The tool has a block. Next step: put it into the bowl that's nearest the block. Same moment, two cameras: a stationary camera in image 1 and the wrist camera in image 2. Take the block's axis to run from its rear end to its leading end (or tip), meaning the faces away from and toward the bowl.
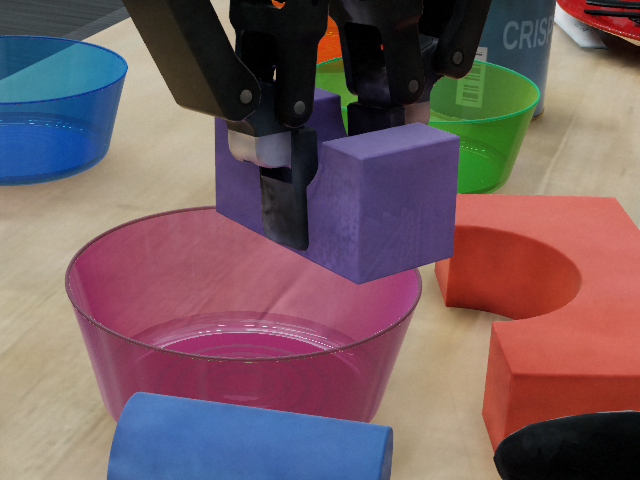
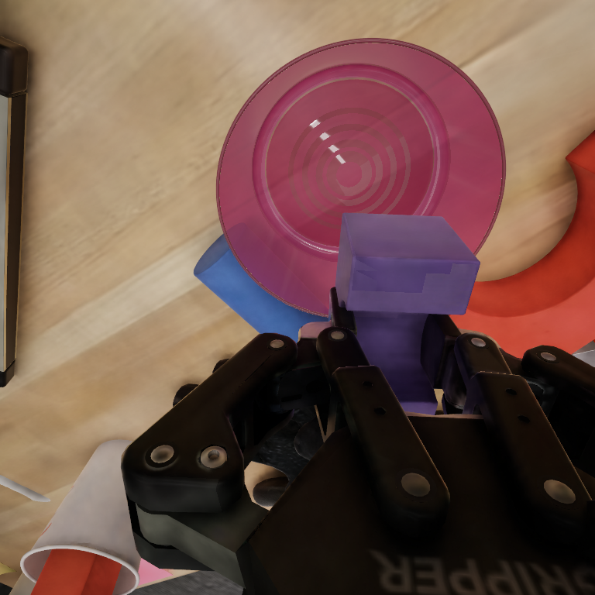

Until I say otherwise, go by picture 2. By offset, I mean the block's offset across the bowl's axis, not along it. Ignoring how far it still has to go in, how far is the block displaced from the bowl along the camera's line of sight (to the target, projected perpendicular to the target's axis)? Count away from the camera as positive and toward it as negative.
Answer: +33.1 mm
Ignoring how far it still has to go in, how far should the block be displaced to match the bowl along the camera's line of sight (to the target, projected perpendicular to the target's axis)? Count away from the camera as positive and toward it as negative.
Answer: -33.1 mm
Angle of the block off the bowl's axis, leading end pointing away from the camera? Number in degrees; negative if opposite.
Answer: 3
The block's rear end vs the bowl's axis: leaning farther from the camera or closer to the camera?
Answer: closer
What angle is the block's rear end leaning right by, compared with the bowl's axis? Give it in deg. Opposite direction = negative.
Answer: 1
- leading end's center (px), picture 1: (329, 234)
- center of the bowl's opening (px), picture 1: (245, 272)
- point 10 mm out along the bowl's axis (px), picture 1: (245, 245)
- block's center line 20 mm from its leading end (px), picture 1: (330, 174)
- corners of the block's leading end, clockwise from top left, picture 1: (214, 212), (305, 190), (454, 258), (357, 287)
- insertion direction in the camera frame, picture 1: [-0.04, 0.91, 0.41]
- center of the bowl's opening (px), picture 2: (357, 205)
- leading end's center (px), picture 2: (378, 300)
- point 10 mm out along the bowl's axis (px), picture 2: (360, 215)
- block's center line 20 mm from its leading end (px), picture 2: (386, 328)
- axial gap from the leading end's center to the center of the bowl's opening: 23.5 mm
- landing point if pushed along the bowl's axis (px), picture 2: (371, 271)
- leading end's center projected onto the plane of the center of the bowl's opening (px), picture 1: (325, 301)
